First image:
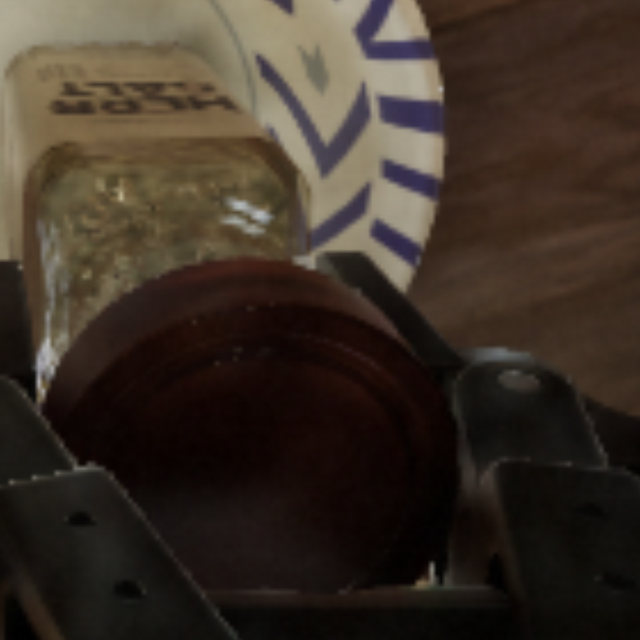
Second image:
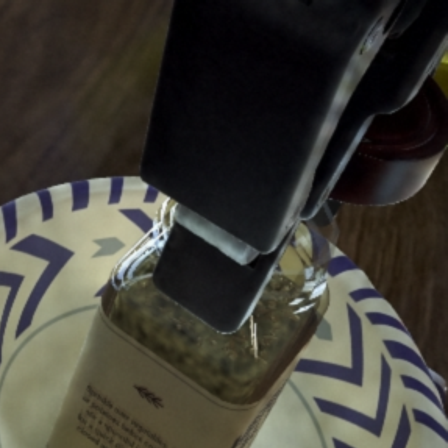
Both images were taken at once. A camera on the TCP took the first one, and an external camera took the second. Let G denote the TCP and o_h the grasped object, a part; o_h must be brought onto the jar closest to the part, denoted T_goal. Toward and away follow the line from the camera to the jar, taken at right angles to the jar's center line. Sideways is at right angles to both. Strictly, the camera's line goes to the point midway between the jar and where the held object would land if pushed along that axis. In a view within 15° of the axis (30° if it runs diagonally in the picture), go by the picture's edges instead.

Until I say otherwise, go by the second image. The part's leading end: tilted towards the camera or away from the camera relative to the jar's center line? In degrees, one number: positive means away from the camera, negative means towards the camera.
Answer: -0.3

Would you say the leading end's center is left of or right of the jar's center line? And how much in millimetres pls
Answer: Right, 5.6 mm

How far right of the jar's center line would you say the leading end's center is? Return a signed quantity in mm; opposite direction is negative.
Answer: 5.6

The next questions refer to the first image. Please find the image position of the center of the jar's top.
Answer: [200, 364]

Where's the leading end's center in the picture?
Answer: [227, 431]

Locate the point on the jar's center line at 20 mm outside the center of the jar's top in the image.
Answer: [236, 444]

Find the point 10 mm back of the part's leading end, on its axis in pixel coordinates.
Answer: [249, 480]

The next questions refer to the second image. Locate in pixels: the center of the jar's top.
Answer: [258, 212]

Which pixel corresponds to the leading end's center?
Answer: [328, 132]

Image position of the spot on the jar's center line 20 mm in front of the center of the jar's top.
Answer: [291, 144]

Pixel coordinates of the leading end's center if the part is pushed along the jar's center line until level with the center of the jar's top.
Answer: [284, 219]

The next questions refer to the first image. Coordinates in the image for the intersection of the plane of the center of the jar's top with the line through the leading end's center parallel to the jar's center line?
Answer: [181, 330]
